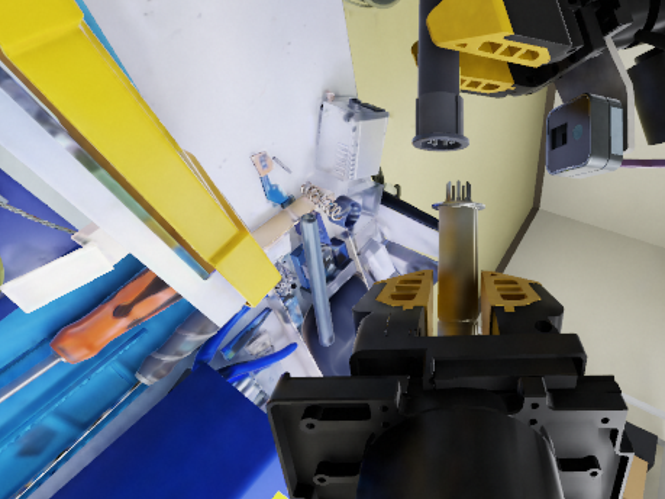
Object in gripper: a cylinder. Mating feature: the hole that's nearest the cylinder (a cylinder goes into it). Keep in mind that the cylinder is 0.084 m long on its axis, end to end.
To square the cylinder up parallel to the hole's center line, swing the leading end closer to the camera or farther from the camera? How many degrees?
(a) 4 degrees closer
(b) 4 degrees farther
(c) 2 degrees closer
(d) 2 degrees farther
a
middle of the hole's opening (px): [440, 145]
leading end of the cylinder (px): [458, 182]
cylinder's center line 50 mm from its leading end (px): [458, 276]
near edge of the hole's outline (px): [440, 139]
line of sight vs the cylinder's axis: 77 degrees
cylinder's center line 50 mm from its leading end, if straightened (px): [458, 276]
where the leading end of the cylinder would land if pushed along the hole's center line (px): [458, 149]
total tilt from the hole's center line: 4 degrees
